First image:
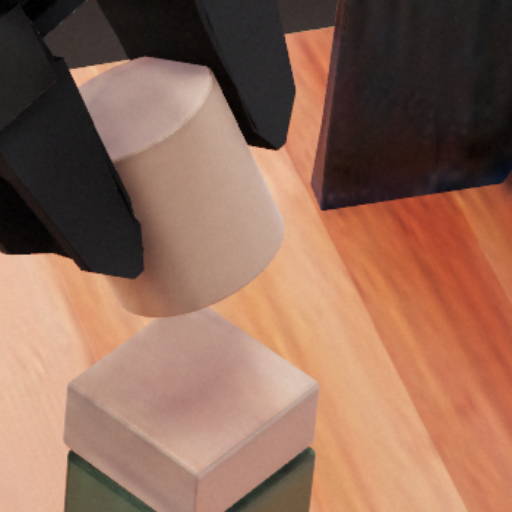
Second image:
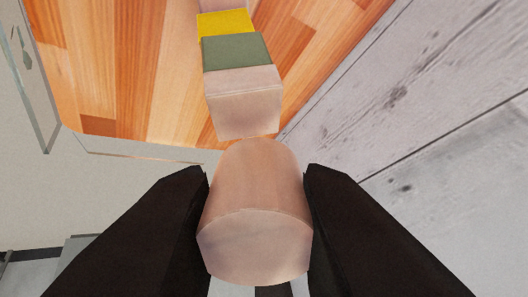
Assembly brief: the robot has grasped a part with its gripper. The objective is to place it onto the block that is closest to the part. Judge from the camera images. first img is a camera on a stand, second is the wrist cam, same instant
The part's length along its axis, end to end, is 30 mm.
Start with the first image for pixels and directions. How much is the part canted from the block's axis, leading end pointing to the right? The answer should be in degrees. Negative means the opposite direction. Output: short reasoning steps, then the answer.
Leading end at [200, 260]
30 mm back along its center line: [124, 108]
If it were straight, that would be at [212, 116]
The difference has a component of 88.4 px to the left
At about 6.59 px/mm, that's 88.4 / 6.59 = 13.4 mm
Its rear end leans asin(13.4 / 30) = 27° that way, so its leading end points to the right
=> 27
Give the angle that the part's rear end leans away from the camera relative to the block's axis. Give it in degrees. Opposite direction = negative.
9
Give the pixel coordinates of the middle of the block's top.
[193, 381]
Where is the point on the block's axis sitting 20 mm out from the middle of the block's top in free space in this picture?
[201, 292]
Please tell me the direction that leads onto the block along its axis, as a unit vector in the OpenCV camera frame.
[-0.06, 0.73, 0.68]
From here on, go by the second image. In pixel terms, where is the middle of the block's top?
[247, 118]
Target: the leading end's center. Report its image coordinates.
[258, 172]
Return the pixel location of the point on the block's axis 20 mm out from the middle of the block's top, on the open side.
[255, 157]
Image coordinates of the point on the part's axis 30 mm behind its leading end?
[257, 254]
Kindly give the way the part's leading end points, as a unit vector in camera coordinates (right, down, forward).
[-0.01, -0.51, 0.86]
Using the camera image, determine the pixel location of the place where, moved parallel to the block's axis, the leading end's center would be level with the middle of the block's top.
[246, 117]
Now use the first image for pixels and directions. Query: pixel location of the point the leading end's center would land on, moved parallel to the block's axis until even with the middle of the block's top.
[189, 380]
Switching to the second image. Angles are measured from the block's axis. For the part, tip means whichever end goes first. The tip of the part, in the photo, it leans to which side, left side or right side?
right
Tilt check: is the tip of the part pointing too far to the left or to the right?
right
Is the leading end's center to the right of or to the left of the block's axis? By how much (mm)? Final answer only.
Left, 0.2 mm
